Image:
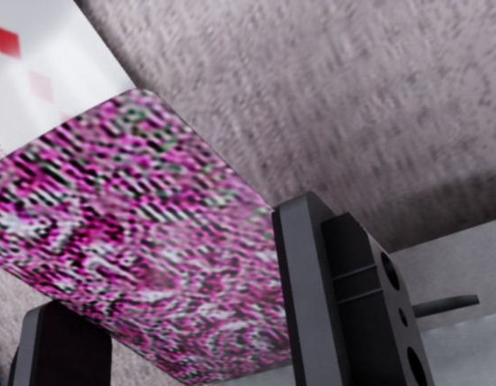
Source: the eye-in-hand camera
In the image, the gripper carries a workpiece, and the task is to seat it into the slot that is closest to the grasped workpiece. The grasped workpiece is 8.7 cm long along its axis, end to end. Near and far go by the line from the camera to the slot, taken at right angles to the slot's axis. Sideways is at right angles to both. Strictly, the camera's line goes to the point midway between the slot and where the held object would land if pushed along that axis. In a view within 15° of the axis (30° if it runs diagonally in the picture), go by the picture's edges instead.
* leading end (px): (281, 361)
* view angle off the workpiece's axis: 37°
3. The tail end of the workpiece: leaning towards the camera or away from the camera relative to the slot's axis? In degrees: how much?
towards, 1°
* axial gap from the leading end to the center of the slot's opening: 9.2 mm
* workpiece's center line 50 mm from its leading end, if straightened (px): (162, 251)
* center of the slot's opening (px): (351, 327)
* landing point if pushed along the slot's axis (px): (298, 376)
